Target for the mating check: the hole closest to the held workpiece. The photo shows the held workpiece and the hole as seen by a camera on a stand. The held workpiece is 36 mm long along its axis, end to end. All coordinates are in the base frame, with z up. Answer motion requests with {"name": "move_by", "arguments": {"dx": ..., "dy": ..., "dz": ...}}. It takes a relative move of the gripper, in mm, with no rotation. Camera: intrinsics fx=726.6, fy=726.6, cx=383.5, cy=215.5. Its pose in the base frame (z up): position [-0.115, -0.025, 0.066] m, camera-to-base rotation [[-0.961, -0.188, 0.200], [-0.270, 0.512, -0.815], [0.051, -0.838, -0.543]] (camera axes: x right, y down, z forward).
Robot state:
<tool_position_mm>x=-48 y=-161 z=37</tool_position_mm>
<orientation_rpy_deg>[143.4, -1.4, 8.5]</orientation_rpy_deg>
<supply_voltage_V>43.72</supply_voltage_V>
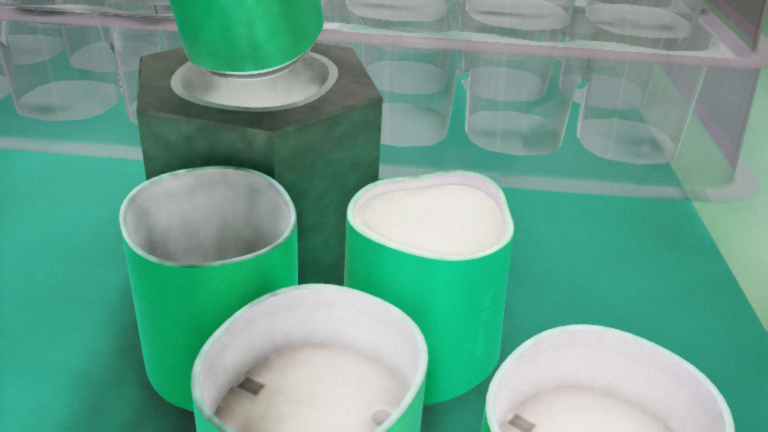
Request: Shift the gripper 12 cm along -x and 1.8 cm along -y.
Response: {"name": "move_by", "arguments": {"dx": -120, "dy": -18, "dz": 0}}

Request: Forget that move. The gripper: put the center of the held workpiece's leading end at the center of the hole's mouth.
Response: {"name": "move_by", "arguments": {"dx": -1, "dy": 5, "dz": -3}}
